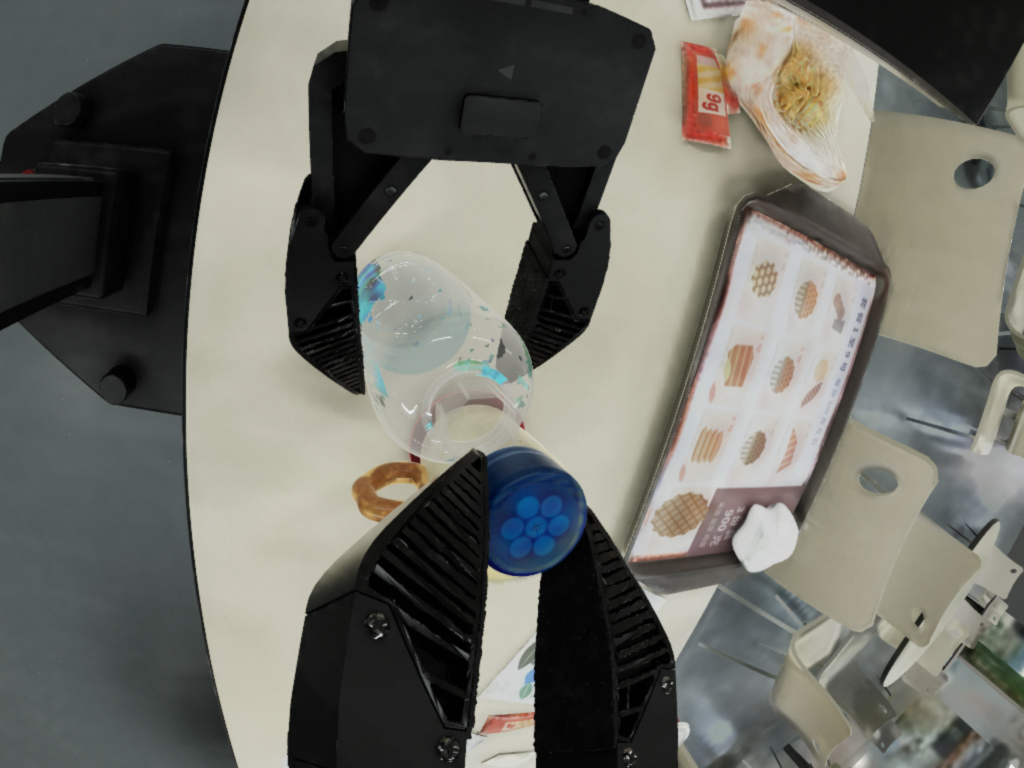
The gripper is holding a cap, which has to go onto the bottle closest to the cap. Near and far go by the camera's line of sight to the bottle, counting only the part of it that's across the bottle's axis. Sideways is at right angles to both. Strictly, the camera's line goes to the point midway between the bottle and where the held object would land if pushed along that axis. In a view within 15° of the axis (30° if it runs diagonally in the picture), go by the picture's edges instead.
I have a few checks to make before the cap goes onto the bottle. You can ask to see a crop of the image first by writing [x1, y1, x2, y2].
[380, 310, 640, 570]
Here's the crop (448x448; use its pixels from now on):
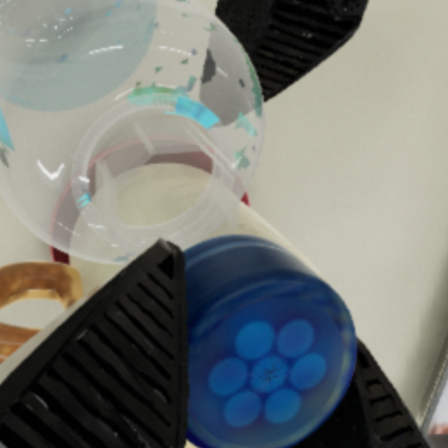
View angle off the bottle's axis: 30°
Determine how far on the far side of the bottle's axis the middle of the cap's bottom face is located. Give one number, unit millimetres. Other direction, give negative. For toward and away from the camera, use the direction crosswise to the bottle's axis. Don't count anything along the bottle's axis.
+8.1
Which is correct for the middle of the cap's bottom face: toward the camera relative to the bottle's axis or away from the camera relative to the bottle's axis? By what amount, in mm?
Away, 8.1 mm
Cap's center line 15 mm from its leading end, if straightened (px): [258, 381]
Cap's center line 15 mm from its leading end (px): [264, 369]
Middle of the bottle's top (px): [176, 208]
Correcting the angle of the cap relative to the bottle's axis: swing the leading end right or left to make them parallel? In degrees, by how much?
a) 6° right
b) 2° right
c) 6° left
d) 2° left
a
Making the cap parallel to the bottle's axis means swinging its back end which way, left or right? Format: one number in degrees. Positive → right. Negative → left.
-6
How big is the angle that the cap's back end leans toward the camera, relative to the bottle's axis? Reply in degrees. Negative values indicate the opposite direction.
+5
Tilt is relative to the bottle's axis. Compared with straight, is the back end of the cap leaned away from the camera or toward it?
Toward the camera
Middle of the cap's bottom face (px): [224, 326]
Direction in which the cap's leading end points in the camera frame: [-0.38, -0.22, 0.90]
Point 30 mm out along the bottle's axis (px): [233, 294]
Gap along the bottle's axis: 25.2 mm
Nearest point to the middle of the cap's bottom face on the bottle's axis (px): [222, 278]
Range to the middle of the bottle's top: 15.6 cm
